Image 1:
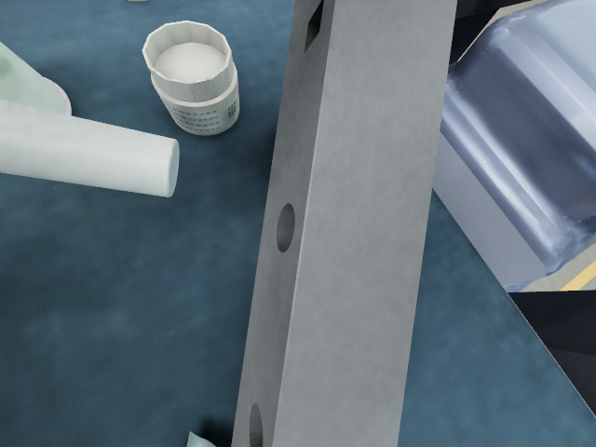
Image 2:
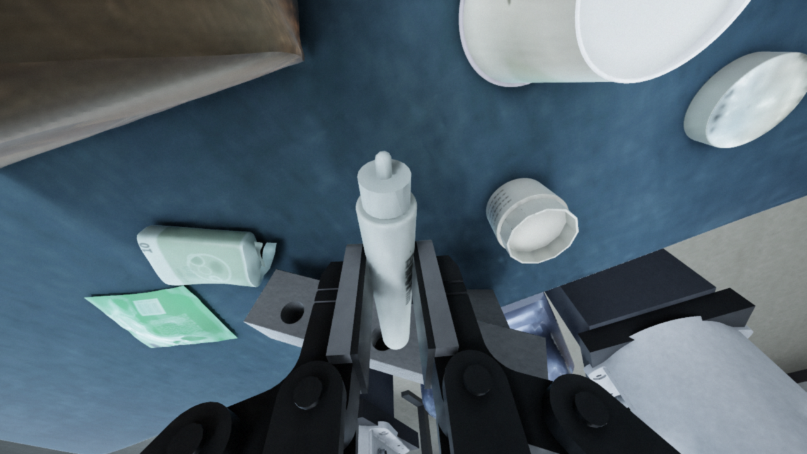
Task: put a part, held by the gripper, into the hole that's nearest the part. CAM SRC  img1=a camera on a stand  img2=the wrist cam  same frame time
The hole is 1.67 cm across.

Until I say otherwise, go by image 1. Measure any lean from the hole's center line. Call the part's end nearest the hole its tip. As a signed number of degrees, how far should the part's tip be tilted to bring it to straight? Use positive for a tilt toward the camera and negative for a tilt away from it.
-2.5°
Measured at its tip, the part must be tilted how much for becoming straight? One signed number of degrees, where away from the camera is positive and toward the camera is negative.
+2.5°
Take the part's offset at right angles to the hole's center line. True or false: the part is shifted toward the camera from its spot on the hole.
True
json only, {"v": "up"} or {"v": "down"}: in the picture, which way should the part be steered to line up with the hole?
{"v": "down"}
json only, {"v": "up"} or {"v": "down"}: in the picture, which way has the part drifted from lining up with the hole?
{"v": "up"}
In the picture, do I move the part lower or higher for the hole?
Move it lower in the picture.
